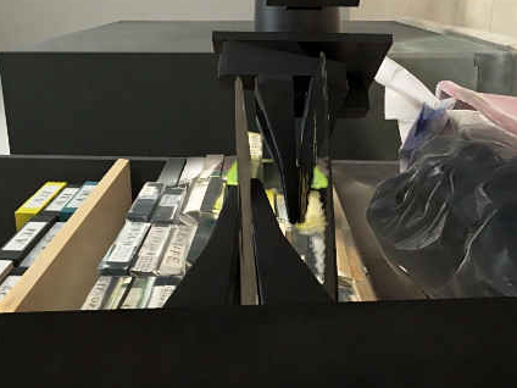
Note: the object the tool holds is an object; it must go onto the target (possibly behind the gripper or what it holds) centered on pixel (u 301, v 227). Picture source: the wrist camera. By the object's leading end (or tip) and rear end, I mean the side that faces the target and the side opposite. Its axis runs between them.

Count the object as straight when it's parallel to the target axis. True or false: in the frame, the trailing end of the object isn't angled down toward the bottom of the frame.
False
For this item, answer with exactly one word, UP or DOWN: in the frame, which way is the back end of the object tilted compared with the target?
DOWN
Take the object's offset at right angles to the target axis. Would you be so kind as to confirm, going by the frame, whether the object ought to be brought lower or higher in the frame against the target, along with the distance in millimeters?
Lower, 4 mm
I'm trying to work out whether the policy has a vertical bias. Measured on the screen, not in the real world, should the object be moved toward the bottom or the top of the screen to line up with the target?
Bottom
